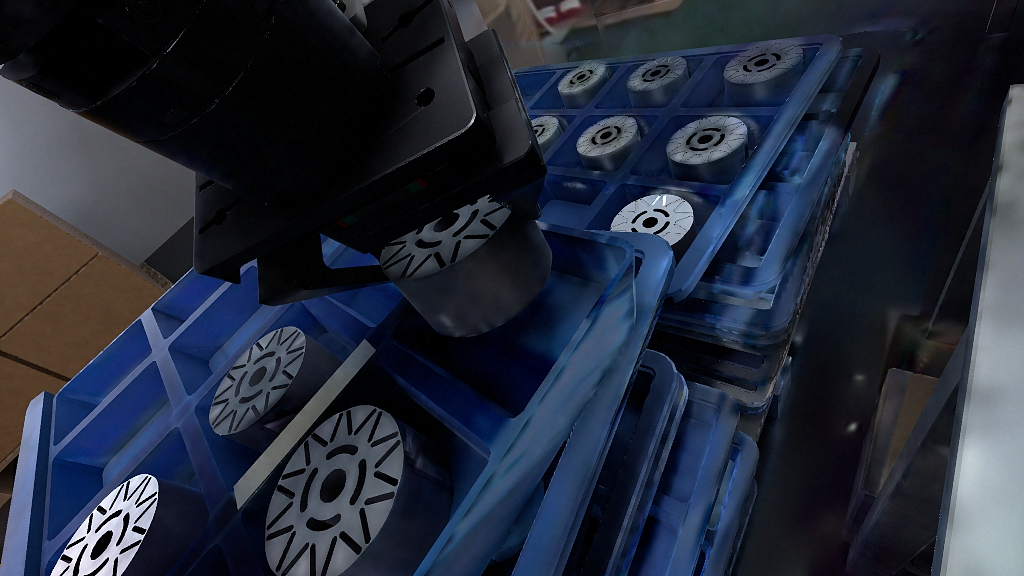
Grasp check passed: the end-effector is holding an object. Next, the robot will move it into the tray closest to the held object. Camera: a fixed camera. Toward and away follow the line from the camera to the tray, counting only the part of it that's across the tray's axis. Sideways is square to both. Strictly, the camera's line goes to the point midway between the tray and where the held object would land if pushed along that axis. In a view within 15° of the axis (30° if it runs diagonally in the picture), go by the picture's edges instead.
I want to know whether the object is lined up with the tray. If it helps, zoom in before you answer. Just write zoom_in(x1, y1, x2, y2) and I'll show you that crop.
zoom_in(290, 0, 780, 490)
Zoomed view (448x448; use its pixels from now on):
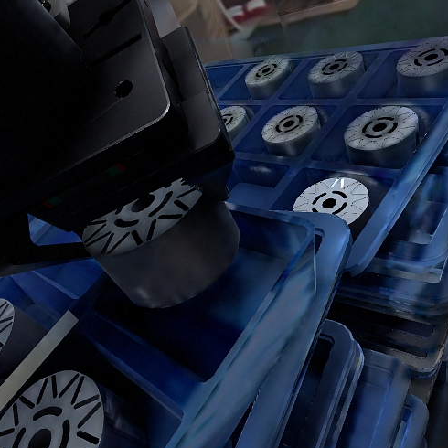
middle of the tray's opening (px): (189, 271)
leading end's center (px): (180, 256)
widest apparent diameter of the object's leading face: 129 px
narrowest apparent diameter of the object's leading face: 73 px
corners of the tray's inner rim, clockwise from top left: (180, 198), (313, 227), (205, 388), (87, 309)
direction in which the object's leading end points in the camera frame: [0.44, 0.67, 0.60]
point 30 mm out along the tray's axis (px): (164, 239)
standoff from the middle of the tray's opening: 10.2 mm
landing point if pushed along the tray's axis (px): (188, 267)

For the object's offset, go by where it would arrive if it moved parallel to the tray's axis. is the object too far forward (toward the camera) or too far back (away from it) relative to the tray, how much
too far back, 4.3 mm

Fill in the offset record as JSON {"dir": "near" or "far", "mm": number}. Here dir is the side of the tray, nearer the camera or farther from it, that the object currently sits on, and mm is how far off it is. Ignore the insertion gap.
{"dir": "far", "mm": 4.3}

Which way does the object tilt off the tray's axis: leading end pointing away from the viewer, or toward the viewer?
toward
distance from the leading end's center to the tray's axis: 4.4 mm
